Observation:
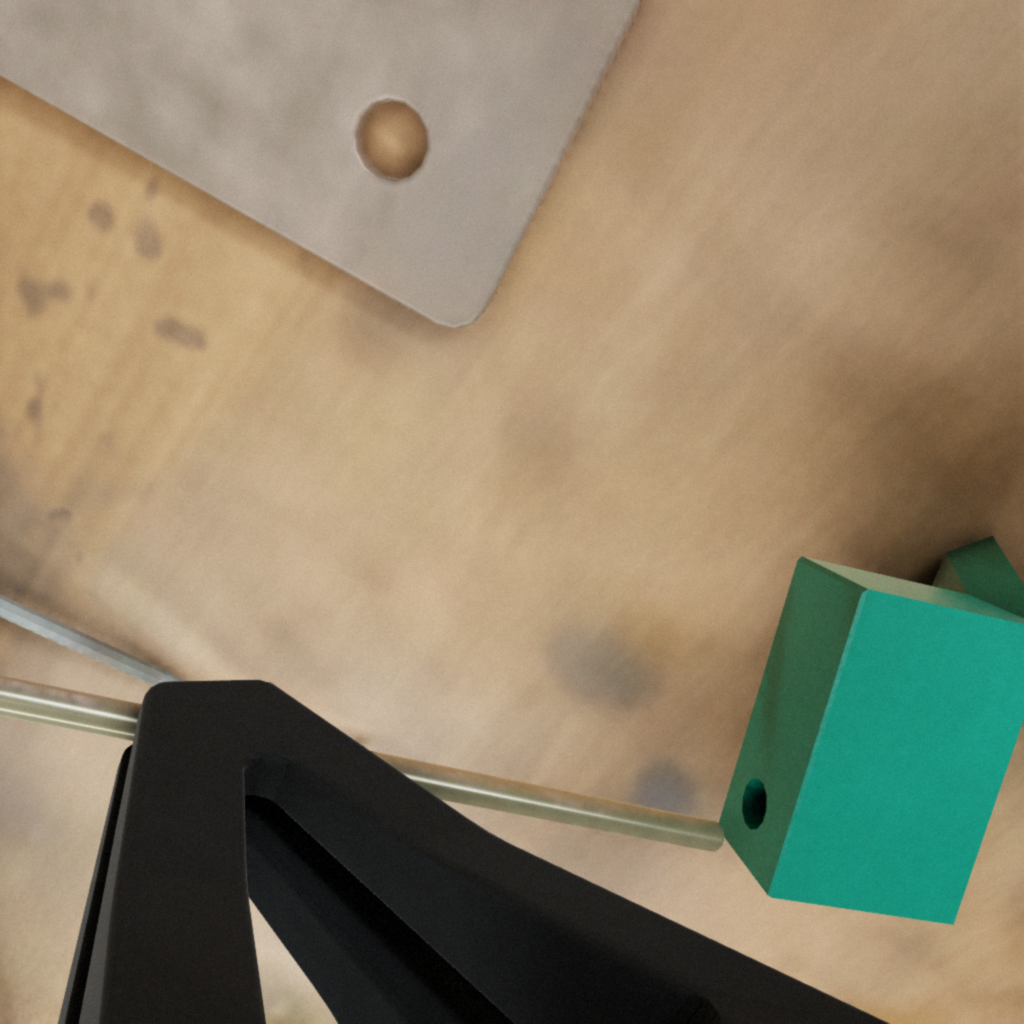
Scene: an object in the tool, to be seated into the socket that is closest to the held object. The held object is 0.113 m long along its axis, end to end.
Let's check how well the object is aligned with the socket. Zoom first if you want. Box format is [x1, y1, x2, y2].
[500, 670, 830, 1000]
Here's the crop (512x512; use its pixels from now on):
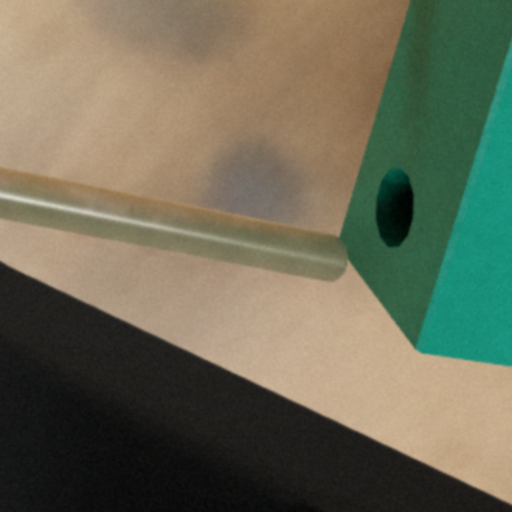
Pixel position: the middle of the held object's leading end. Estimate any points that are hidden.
[336, 259]
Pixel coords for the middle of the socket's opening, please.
[394, 207]
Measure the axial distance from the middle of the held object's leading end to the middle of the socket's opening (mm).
6.3 mm
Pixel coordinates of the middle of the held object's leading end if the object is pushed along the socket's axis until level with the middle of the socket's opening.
[401, 269]
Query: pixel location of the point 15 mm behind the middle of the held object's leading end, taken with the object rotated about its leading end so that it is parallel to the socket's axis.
[177, 233]
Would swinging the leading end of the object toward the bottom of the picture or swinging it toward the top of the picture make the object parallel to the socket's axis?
up
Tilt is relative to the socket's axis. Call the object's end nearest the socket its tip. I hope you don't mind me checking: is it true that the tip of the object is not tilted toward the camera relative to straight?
Yes
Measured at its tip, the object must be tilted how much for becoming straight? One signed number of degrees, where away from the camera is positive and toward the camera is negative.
-9.7°
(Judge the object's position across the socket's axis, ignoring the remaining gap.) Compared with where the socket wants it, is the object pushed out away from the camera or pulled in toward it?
Pulled in
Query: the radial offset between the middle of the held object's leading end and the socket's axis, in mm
5.7 mm
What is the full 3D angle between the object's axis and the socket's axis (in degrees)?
9.8 deg
